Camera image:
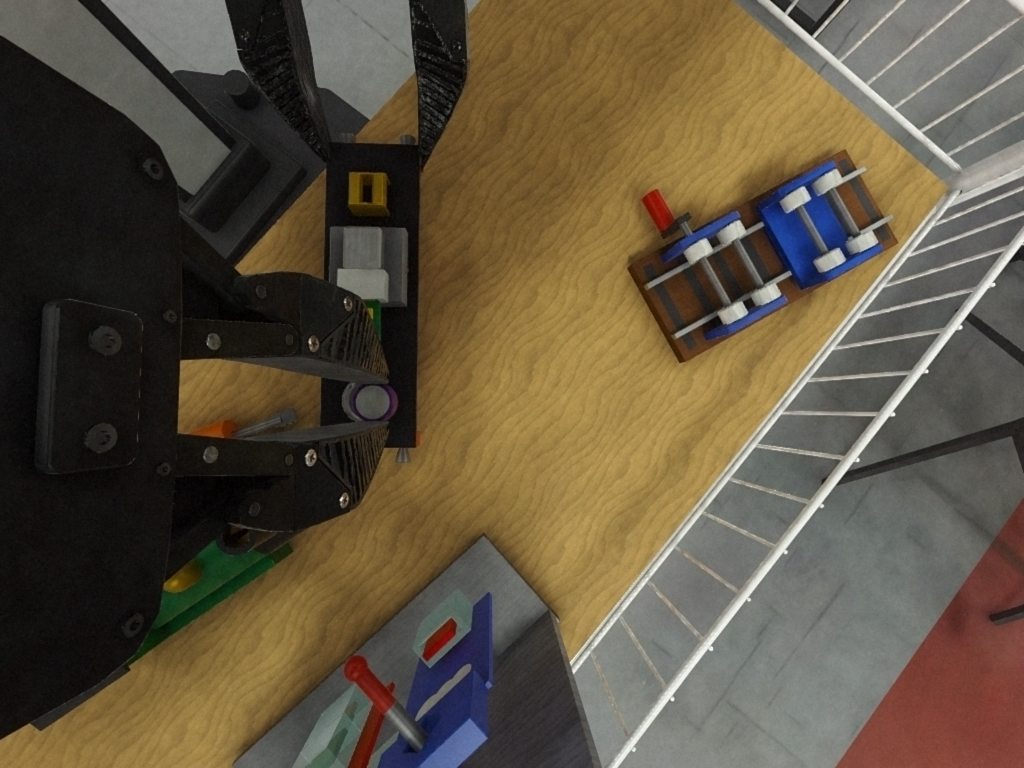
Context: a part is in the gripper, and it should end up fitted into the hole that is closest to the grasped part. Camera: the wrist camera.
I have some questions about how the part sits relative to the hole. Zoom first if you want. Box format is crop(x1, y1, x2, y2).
crop(310, 340, 440, 470)
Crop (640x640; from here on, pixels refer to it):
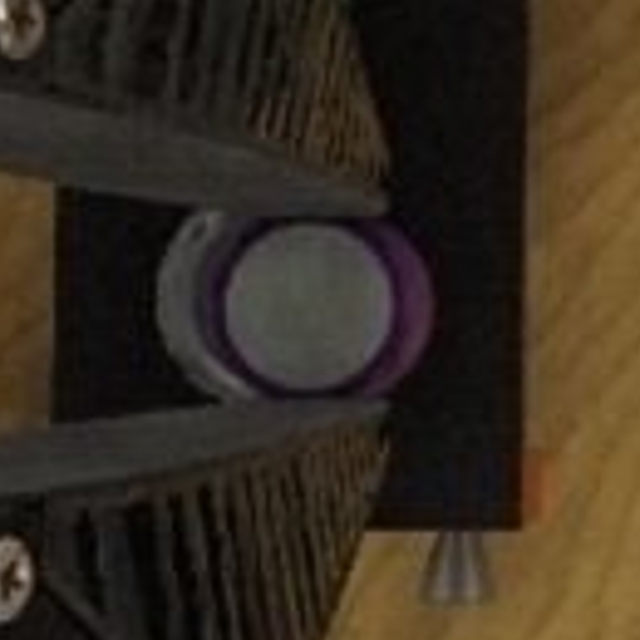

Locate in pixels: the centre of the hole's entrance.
[272, 296]

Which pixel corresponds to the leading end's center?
[336, 307]

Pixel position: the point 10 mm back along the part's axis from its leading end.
[308, 305]

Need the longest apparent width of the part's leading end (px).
196 px

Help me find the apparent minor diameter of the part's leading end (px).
191 px

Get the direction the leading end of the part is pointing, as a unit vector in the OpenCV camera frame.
[-0.04, 0.05, 1.00]

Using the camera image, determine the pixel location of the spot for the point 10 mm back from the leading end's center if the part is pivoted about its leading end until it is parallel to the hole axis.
[309, 306]

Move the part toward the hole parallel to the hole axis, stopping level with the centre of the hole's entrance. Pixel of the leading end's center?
[374, 307]

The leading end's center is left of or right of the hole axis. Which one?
Right

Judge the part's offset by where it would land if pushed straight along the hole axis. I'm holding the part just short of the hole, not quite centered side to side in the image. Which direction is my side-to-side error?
Rightward.

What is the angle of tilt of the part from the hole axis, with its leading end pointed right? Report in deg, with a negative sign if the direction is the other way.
0

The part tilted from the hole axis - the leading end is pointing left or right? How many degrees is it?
0 degrees

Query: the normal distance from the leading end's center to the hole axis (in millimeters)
10 mm
